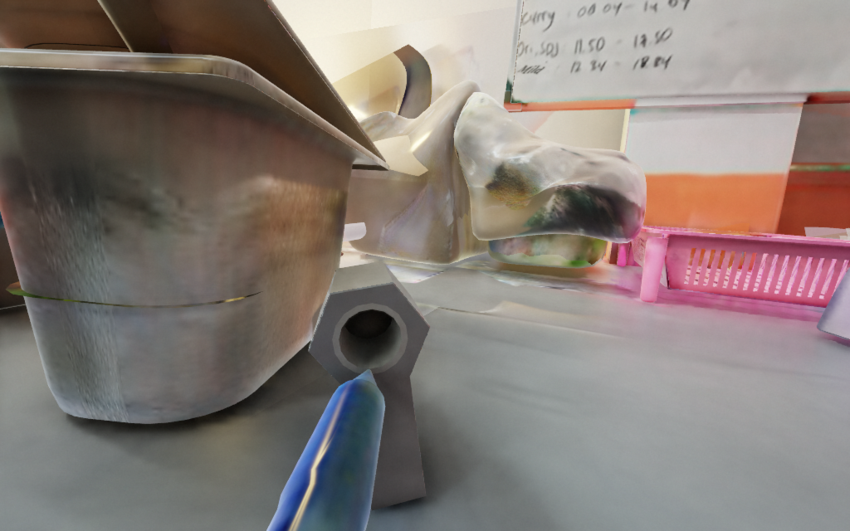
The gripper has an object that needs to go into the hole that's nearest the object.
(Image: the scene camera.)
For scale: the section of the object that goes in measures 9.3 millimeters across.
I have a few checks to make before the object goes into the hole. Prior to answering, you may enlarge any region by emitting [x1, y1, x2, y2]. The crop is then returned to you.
[280, 210, 540, 470]
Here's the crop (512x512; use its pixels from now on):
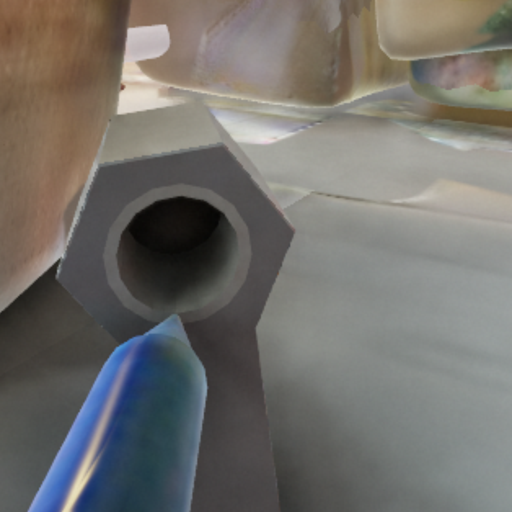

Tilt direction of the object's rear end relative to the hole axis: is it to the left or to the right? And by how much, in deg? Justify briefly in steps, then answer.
Leading end at (174, 319)
30 mm back along its center line: (133, 456)
If it were straight, that would be at (191, 501)
The difference has a component of 52.4 px to the left
At about 14.19 px/mm, that's 52.4 / 14.19 = 3.7 mm
Its rear end leans asin(3.7 / 30) = 7° that way, so its leading end points to the right
Answer: 7° left

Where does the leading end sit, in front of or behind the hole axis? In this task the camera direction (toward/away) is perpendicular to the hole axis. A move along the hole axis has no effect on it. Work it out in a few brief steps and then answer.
Leading end at (174, 319), hole at (179, 255)
Gap along the axis ≈ 1.2 mm
Pushed straight in, it lands at (174, 314)
Its miss has a component of 58.1 px away from the viewer
Scale that way ≈ 8.3 px/mm
Offset = 58.1 / 8.3 = 7.0 mm
Answer: Behind

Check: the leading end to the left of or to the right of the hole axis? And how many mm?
1.2 mm left

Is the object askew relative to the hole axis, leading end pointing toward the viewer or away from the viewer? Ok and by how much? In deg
8° away
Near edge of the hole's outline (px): (172, 196)
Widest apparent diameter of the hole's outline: 124 px
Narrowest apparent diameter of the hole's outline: 114 px
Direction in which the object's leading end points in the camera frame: [-0.05, -0.04, 1.00]
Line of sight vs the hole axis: 21°
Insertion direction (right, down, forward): [-0.19, -0.16, 0.97]
